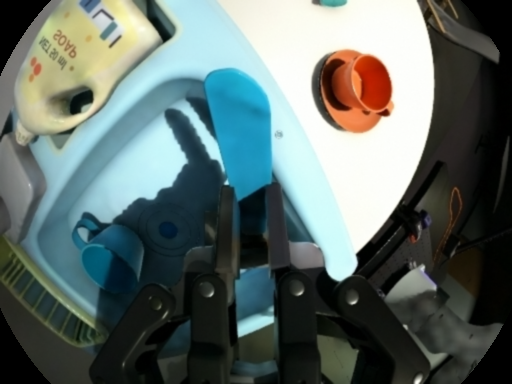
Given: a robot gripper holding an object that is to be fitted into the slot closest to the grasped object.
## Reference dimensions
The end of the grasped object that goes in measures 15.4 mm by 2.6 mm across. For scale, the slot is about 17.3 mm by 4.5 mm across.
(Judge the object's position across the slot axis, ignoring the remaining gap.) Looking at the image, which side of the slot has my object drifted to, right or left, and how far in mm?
Left, 3 mm
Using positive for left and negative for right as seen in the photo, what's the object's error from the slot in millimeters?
+3 mm
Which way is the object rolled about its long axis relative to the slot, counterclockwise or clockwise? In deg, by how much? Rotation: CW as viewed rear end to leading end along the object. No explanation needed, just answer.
5 deg clockwise
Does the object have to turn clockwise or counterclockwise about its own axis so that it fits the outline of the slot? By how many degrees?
5 deg counterclockwise
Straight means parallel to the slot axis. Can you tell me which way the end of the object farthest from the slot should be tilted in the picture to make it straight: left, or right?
Right
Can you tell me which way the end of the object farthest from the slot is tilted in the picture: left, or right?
Left
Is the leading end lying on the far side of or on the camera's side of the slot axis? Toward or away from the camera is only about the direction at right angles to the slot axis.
far side
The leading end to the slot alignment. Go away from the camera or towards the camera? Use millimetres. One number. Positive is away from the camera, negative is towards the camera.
-7
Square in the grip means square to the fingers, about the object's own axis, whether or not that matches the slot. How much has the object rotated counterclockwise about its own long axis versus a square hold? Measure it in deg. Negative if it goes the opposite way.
1
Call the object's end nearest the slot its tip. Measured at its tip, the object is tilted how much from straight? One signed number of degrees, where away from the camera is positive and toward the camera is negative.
+9°
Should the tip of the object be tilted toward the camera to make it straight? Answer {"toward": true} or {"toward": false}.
{"toward": true}
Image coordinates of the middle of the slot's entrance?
(254, 245)
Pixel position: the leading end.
(254, 233)
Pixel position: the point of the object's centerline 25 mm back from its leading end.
(251, 216)
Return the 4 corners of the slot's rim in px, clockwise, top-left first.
(241, 242), (266, 241), (267, 247), (241, 249)
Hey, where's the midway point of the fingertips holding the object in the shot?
(251, 195)
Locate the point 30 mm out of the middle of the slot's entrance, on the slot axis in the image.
(262, 222)
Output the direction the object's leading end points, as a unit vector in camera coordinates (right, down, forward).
[0.05, 0.56, 0.83]
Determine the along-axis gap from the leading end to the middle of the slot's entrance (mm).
2
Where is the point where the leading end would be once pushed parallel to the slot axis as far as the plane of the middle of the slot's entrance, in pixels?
(254, 234)
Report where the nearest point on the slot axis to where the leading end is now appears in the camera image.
(255, 243)
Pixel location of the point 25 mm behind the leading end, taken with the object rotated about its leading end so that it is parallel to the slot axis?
(260, 212)
